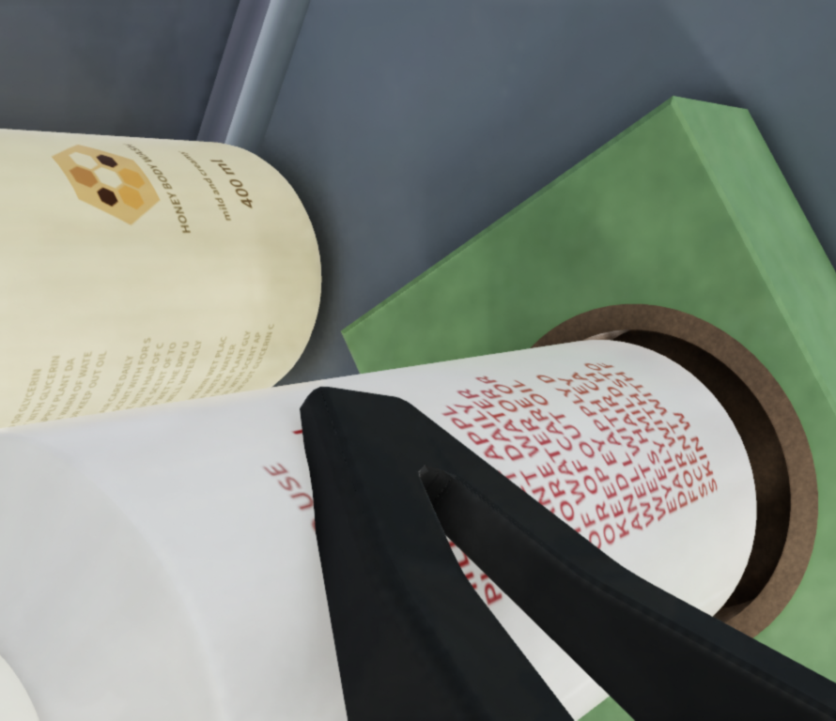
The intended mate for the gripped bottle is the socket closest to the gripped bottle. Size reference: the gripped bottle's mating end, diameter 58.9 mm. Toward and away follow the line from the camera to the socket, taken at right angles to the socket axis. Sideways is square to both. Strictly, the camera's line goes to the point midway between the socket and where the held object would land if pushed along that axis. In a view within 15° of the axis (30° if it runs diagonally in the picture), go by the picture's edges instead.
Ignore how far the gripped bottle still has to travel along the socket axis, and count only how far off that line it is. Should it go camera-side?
Yes.
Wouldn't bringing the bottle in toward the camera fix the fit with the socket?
Yes
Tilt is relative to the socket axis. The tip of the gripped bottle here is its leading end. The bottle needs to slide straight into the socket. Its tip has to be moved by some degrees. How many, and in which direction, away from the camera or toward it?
3 degrees, toward the camera.
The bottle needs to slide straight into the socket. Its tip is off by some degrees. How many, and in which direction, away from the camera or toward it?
3 degrees, away from the camera.
